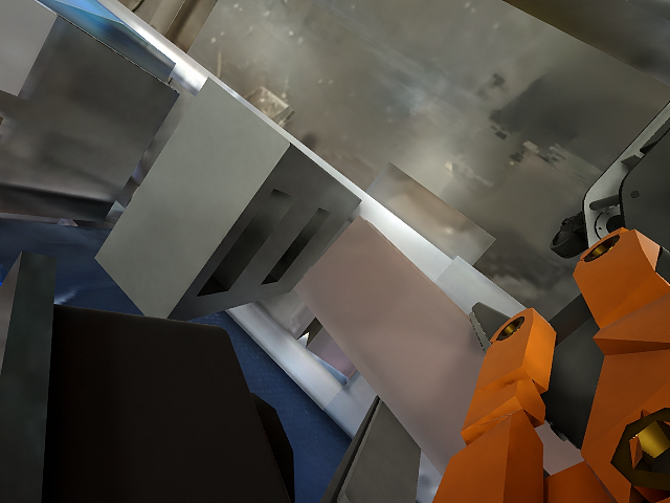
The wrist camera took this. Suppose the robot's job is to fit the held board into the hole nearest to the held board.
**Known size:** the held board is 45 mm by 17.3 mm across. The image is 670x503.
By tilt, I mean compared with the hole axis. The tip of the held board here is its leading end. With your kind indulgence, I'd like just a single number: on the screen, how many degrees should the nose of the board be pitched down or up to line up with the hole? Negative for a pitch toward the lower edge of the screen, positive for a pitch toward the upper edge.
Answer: -6°
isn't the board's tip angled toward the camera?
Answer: no
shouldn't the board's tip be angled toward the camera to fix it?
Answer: yes
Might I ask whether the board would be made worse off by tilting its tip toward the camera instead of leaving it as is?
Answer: No
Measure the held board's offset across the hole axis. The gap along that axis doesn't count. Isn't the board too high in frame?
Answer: Yes
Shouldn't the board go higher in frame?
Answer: No
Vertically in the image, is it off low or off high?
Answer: High
